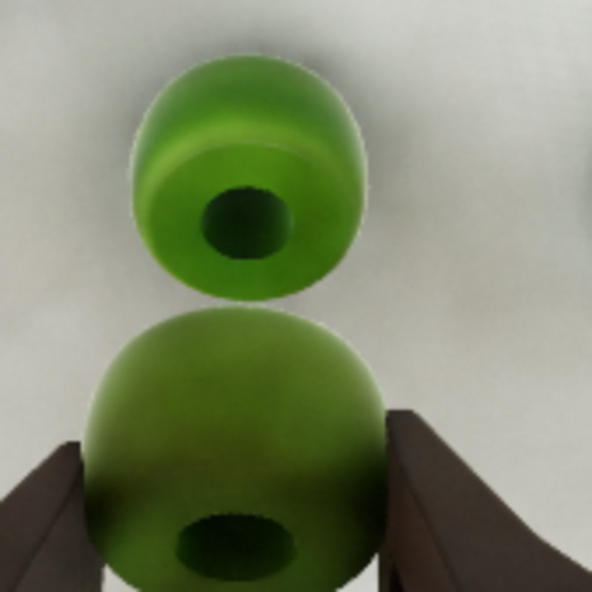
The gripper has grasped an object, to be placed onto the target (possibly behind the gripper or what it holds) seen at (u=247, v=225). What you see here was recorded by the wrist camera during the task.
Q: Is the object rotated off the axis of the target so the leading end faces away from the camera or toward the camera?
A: toward
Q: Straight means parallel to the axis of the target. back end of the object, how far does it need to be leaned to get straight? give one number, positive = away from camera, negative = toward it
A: -5°
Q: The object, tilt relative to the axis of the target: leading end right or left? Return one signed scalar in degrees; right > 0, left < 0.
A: -1
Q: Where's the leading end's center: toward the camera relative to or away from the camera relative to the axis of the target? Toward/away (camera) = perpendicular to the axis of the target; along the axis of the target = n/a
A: toward
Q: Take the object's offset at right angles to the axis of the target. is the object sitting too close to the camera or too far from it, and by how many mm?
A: too close to the camera, 4 mm
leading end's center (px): (238, 388)
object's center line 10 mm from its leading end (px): (237, 471)
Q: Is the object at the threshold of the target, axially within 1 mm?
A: no
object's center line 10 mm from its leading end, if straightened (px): (236, 465)
